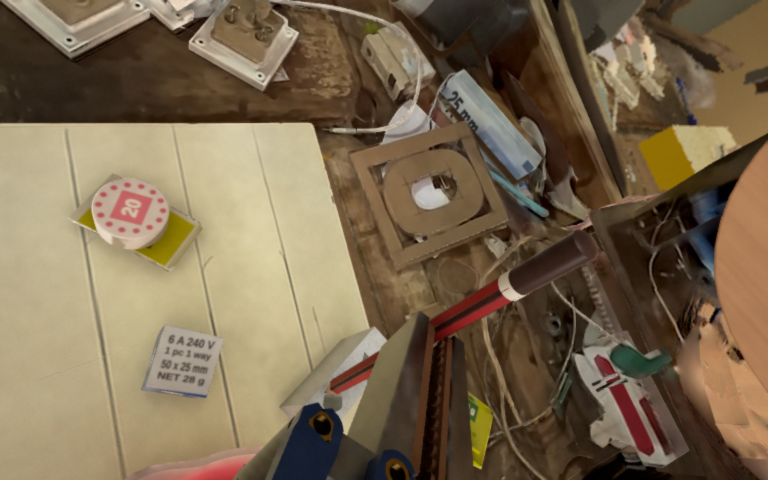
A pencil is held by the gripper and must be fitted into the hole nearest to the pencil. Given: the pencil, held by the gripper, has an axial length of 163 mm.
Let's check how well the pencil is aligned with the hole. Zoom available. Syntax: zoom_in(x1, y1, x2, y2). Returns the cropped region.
zoom_in(280, 340, 380, 440)
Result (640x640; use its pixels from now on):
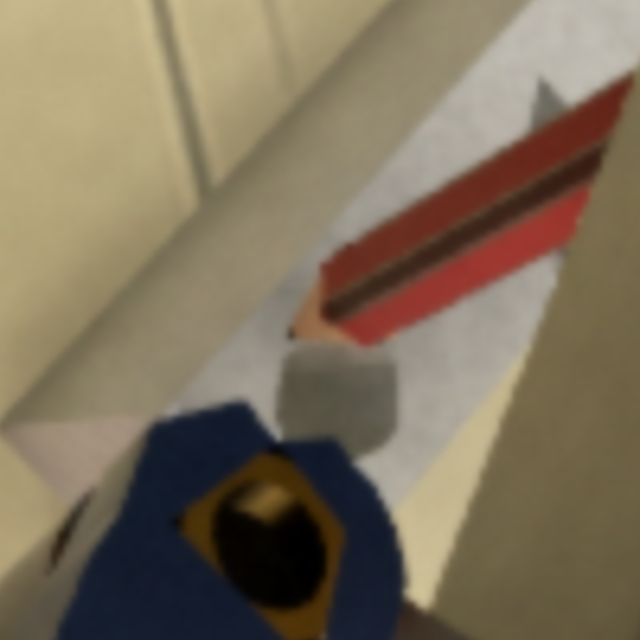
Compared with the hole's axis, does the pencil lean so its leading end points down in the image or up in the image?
down
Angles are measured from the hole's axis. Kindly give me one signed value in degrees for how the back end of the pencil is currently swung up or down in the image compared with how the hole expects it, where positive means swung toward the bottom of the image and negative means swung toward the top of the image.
-9°
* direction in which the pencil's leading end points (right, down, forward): [-0.47, 0.47, 0.75]
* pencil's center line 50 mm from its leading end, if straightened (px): [559, 298]
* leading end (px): [288, 336]
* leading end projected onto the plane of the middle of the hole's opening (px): [284, 336]
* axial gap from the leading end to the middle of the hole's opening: 1 mm
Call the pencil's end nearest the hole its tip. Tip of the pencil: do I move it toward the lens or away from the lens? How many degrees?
Away from the lens, 2°
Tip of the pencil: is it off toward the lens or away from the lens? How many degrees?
Toward the lens, 2°
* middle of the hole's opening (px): [338, 396]
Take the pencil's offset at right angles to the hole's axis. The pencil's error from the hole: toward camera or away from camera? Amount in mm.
Toward camera, 4 mm.
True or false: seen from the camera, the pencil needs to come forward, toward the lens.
False
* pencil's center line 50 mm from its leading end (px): [573, 174]
